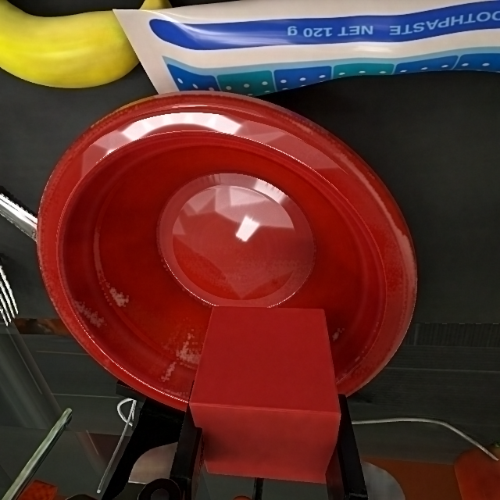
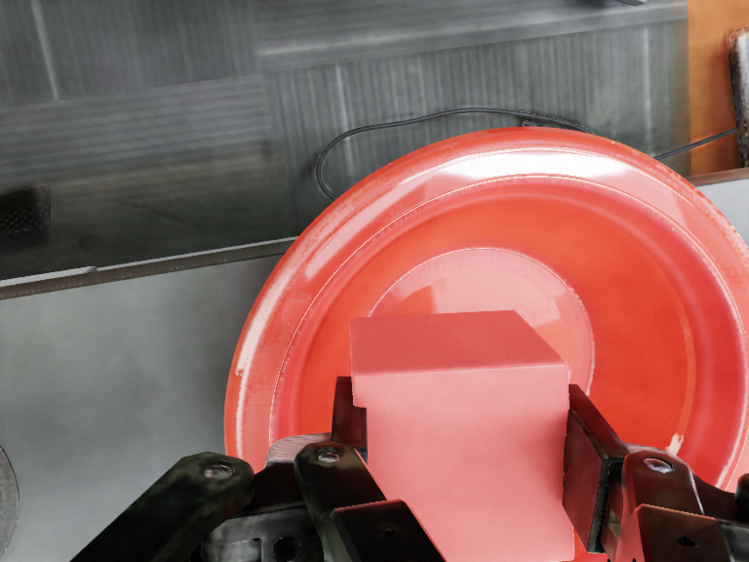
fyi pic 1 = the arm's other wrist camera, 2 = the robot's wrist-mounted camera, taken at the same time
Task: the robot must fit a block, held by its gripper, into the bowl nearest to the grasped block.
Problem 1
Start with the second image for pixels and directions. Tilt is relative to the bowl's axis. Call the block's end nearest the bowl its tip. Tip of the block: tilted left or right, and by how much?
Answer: Right by 6°

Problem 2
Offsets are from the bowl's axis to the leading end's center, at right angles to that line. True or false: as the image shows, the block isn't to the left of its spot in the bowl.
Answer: False

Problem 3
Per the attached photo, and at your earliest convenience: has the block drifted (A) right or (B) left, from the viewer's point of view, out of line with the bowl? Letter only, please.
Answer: B

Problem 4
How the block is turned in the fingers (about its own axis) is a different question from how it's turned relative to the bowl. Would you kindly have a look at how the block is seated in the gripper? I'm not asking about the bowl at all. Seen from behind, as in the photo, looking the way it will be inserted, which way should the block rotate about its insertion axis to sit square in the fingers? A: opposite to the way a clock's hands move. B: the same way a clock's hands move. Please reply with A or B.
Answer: B

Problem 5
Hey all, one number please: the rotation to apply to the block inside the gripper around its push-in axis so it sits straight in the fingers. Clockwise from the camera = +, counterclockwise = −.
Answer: 5°

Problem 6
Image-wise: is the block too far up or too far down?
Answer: Too far up

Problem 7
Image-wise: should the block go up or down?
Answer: Down

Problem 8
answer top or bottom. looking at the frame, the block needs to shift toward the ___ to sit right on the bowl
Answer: bottom

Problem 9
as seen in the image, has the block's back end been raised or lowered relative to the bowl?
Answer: it's been raised.

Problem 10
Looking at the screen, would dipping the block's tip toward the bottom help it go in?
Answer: No
